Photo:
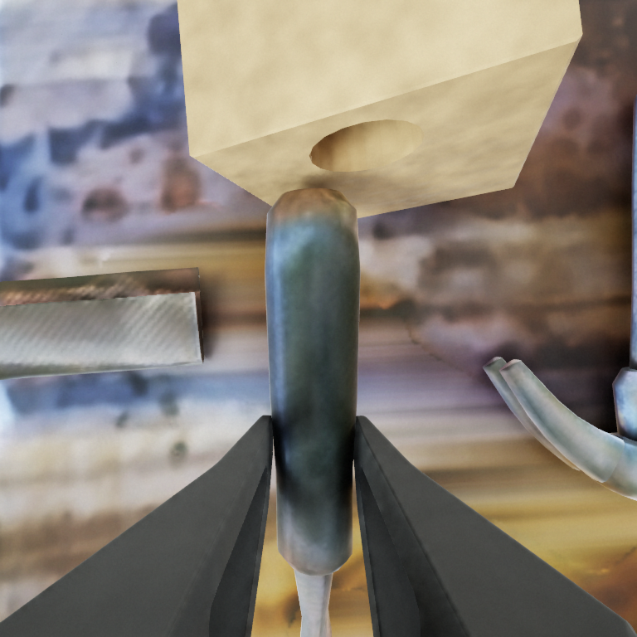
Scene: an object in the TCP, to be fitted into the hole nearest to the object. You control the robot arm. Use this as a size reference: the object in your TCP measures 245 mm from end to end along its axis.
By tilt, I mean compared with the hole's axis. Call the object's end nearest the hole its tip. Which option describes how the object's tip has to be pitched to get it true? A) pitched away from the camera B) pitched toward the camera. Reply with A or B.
A
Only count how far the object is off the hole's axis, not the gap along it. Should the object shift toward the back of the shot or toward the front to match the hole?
Toward the front
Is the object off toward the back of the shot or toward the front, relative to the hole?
Toward the back
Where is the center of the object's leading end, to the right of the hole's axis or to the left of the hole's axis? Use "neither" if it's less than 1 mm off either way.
Left
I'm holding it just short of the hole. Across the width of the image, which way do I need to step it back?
To the right.
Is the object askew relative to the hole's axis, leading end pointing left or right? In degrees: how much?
Right, 5 deg
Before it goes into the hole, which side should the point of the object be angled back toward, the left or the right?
It should be angled back toward the left.
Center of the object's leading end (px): (311, 196)
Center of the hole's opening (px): (365, 149)
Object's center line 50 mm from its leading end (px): (313, 365)
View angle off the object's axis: 75 deg
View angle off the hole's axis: 64 deg
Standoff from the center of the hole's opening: 6.5 mm
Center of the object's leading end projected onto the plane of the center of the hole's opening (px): (309, 174)
